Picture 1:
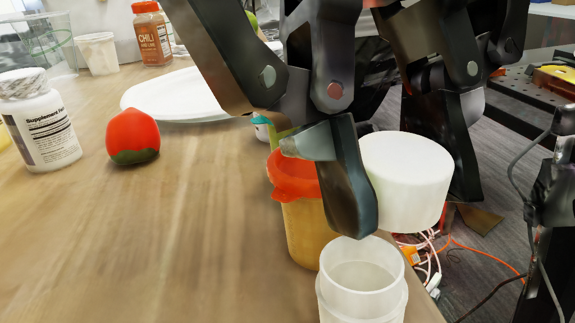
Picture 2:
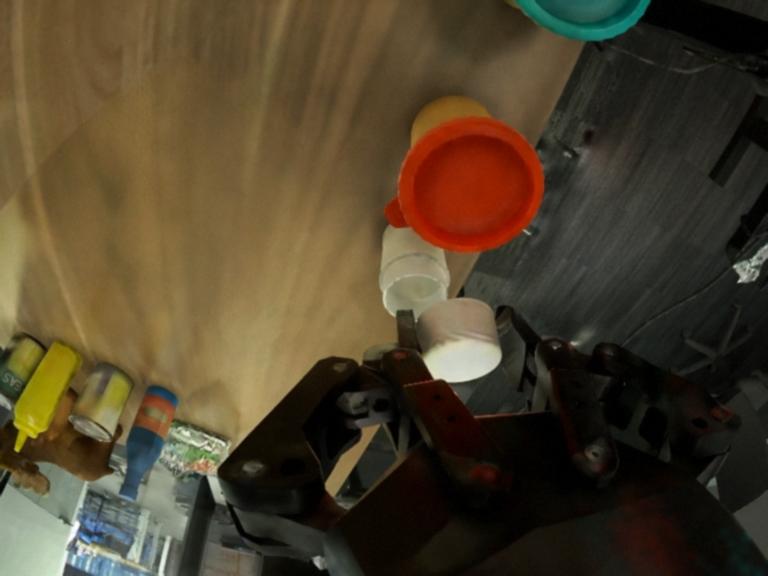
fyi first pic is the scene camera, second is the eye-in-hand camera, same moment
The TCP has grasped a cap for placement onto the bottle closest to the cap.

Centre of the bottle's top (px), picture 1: (361,260)
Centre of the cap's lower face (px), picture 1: (392,200)
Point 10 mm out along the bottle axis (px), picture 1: (361,238)
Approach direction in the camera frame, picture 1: [0.09, 0.88, 0.47]
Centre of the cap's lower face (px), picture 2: (455,322)
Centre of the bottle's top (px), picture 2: (415,299)
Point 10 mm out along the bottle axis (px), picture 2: (416,315)
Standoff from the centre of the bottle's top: 0.0177 m
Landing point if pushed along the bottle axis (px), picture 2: (451,293)
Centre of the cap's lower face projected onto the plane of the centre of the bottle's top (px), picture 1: (390,238)

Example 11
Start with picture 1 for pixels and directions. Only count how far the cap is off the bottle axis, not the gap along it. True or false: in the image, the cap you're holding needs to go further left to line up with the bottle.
True

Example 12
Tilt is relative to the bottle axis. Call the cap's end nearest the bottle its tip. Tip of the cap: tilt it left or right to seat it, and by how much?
Right by 7°

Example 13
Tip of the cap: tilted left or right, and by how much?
Left by 7°

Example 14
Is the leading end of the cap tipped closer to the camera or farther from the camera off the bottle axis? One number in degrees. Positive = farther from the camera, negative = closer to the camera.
+4

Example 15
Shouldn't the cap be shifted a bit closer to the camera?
Yes

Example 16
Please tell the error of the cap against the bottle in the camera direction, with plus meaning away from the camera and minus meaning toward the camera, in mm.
+12.8 mm

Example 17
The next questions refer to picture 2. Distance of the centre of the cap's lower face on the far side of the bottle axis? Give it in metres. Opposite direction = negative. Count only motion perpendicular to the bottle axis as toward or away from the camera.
-0.0015

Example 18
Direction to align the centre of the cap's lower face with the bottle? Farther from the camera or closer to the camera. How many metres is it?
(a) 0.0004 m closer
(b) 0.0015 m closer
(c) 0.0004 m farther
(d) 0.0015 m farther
d

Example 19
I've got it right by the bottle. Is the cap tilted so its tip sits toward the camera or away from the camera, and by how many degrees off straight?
Tip toward the camera, 8°

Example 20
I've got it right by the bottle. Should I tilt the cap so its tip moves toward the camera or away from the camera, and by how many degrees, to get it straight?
Tip away from the camera, 8°
